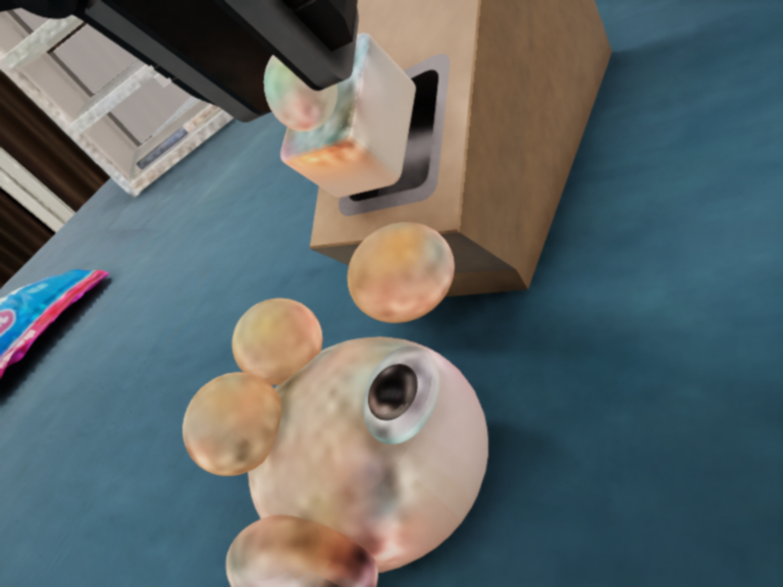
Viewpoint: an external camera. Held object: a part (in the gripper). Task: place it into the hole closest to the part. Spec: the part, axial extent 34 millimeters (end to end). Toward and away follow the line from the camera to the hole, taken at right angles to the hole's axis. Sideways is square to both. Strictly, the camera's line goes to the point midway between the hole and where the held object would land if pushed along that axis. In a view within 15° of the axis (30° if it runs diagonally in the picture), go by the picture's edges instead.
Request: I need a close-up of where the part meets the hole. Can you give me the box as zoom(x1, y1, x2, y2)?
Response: zoom(160, 0, 480, 320)
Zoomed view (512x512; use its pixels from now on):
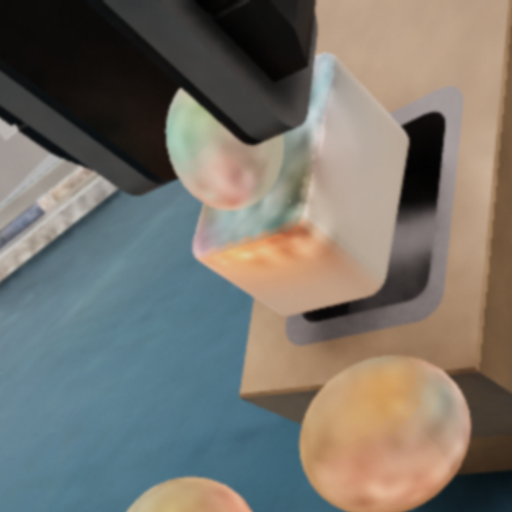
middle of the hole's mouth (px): [370, 218]
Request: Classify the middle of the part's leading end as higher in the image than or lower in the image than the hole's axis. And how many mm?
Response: lower, 3.5 mm
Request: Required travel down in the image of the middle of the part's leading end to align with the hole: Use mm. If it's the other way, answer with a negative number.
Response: -3.5
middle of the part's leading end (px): [345, 228]
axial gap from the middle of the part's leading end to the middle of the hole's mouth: 3.5 mm
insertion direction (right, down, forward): [0.58, 0.23, 0.78]
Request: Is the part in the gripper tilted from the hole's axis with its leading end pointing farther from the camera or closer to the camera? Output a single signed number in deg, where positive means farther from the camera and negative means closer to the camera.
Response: -3
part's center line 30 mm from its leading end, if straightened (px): [203, 124]
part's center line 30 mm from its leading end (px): [204, 109]
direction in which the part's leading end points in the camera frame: [0.58, 0.31, 0.75]
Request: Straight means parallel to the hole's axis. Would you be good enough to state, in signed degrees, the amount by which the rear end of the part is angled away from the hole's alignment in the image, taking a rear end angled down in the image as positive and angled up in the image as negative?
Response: -3°
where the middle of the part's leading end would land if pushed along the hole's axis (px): [358, 238]
